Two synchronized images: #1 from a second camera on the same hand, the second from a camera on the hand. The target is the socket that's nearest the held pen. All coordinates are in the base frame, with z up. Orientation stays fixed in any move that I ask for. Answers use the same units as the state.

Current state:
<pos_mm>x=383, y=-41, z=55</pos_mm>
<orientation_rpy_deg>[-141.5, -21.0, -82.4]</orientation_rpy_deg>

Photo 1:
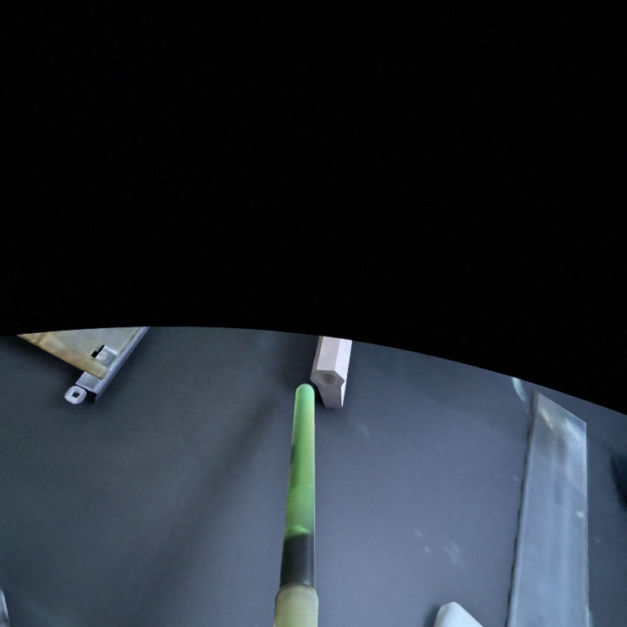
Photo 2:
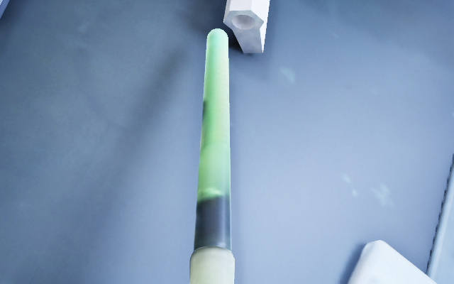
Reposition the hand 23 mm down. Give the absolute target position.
x=383, y=-41, z=32
